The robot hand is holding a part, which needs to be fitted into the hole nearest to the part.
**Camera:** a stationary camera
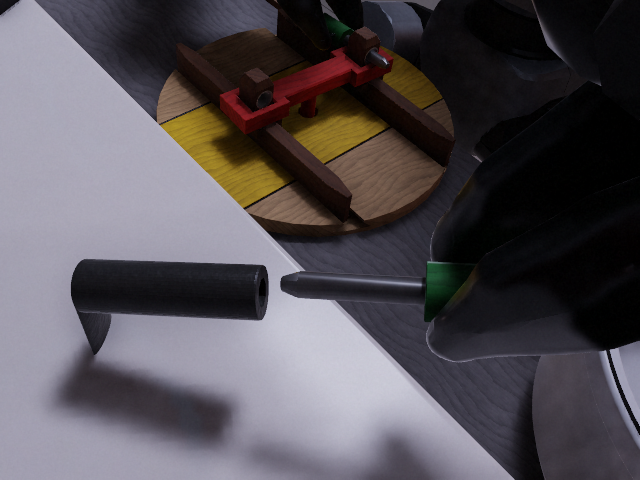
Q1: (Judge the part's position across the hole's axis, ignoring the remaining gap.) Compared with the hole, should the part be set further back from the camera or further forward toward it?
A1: Further back
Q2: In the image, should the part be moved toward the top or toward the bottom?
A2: Bottom
